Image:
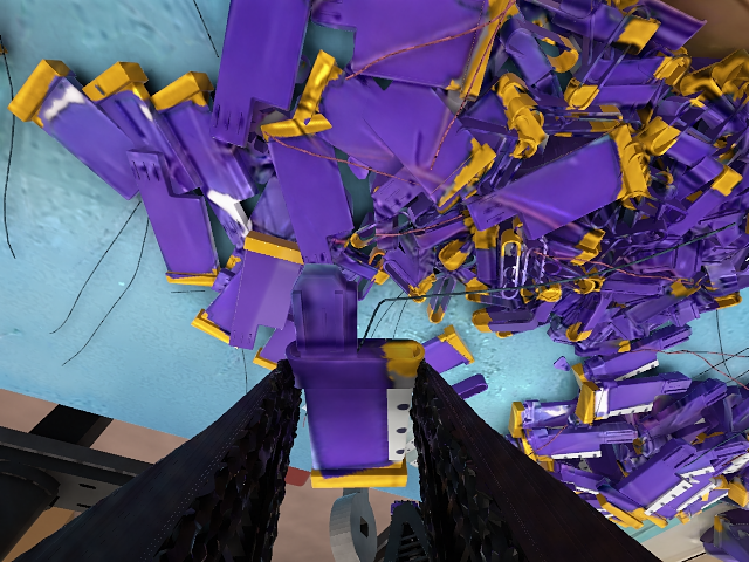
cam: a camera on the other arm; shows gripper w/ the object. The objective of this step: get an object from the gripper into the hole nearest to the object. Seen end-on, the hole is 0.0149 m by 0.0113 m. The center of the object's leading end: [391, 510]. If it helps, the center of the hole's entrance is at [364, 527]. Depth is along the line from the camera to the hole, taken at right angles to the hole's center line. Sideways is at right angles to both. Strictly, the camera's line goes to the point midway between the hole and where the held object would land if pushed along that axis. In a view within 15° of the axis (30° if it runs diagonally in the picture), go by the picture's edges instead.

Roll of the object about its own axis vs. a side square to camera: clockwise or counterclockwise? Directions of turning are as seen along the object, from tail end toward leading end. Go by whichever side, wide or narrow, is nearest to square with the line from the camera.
Clockwise
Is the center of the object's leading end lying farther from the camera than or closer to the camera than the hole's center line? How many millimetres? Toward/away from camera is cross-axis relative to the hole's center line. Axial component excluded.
Hard to tell from this view: somewhere between 5.0 mm closer and 5.0 mm farther. I'd look again from closer, or from another side.
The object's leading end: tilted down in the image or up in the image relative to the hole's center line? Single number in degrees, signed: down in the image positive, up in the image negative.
-13.0
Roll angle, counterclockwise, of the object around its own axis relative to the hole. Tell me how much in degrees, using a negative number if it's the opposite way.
3.2
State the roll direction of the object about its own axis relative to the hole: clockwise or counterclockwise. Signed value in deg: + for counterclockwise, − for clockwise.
3.2
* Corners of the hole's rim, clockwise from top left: [360, 515], [368, 523], [368, 538], [360, 531]
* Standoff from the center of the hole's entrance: 26.2 mm
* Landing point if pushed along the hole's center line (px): [364, 517]
